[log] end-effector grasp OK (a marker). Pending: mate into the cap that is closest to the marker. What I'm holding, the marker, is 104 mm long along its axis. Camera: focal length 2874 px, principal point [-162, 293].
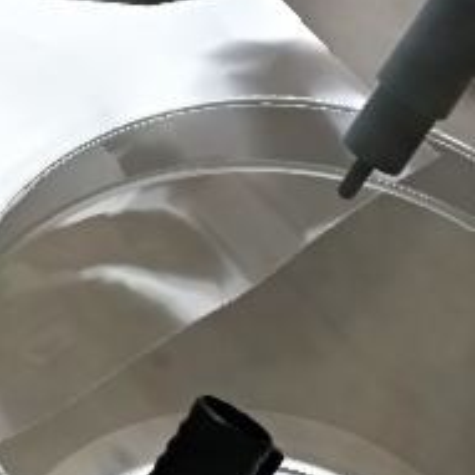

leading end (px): [341, 198]
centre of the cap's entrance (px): [237, 419]
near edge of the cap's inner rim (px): [232, 426]
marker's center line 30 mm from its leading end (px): [467, 14]
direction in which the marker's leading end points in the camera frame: [-0.47, 0.78, 0.41]
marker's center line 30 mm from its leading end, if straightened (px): [467, 7]
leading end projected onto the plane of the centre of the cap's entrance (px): [204, 406]
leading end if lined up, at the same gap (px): [374, 213]
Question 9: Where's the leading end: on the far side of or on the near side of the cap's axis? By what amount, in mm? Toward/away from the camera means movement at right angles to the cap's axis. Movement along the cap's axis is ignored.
near side, 5 mm
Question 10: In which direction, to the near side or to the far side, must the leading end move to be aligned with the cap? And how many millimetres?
far side, 5 mm
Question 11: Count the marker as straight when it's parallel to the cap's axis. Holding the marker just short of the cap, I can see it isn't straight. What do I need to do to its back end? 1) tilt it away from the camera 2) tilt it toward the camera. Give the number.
1
